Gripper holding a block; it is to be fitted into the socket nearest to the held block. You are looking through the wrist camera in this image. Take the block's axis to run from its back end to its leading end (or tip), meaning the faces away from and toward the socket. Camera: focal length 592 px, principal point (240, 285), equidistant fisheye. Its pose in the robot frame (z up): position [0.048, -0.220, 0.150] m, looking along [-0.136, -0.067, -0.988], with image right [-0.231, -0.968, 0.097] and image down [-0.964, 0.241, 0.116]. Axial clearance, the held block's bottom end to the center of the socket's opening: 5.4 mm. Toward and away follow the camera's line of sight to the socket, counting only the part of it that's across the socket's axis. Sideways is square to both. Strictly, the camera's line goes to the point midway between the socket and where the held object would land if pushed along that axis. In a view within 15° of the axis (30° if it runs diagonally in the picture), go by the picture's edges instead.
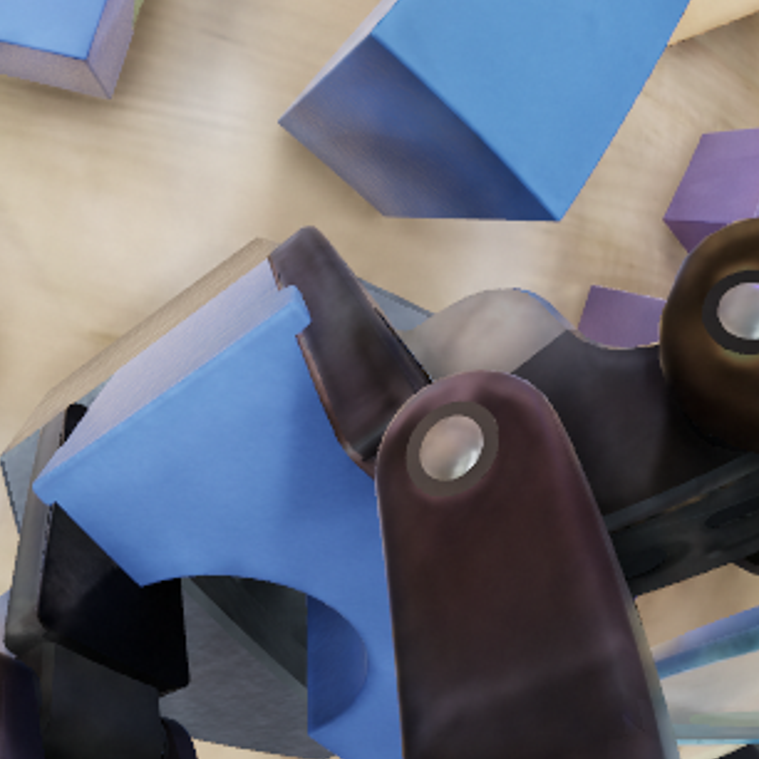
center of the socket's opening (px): (315, 575)
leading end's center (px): (330, 472)
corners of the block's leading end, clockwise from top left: (114, 370), (293, 238), (510, 544), (352, 631)
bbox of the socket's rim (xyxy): [114, 376, 471, 709]
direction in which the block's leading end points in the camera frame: [0.08, -0.23, 0.97]
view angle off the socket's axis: 37.0°
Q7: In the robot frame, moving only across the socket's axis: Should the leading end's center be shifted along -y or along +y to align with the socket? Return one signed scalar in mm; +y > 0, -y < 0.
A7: 6.4
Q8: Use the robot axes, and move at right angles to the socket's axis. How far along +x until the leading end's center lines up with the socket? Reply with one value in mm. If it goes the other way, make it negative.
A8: -25.1
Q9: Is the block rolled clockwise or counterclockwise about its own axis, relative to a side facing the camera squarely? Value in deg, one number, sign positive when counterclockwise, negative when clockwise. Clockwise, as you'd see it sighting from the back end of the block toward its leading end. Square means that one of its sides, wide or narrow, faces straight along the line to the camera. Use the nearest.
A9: 28.4
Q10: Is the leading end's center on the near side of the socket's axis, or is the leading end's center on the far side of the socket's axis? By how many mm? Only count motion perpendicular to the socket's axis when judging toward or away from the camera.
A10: near side, 23.6 mm
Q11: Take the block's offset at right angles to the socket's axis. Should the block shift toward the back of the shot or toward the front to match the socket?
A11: Toward the back
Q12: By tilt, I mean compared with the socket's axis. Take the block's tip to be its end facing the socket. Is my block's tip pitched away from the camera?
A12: No.
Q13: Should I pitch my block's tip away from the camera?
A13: Yes.
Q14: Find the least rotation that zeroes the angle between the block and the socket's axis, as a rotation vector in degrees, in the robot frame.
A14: [11, 4, 0]
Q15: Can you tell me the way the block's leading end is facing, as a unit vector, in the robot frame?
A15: [0.07, -0.20, -0.98]
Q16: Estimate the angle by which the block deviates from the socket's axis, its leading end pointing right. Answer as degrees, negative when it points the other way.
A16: 11.8
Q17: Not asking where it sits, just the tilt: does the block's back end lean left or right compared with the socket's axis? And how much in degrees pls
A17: left, 11.8°
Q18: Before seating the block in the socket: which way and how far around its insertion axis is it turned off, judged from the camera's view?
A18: counterclockwise 1.7°
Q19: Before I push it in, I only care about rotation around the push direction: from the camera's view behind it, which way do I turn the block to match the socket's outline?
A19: Clockwise
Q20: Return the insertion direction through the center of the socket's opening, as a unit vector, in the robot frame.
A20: [0.00, 0.00, -1.00]
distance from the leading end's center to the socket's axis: 25.9 mm
